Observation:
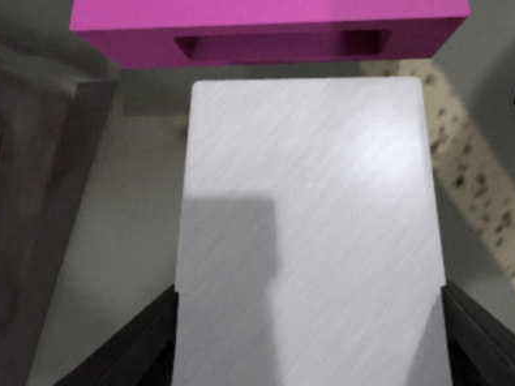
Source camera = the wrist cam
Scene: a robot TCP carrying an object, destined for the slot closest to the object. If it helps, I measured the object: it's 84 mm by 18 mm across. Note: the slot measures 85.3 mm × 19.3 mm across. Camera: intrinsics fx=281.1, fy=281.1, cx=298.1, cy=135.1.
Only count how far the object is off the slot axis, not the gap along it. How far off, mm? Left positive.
-8.4 mm
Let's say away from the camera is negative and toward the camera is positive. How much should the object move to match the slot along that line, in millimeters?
-2.1 mm
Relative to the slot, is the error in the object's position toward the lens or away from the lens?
Toward the lens
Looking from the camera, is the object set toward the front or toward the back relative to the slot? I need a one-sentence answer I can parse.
It is set toward the front.
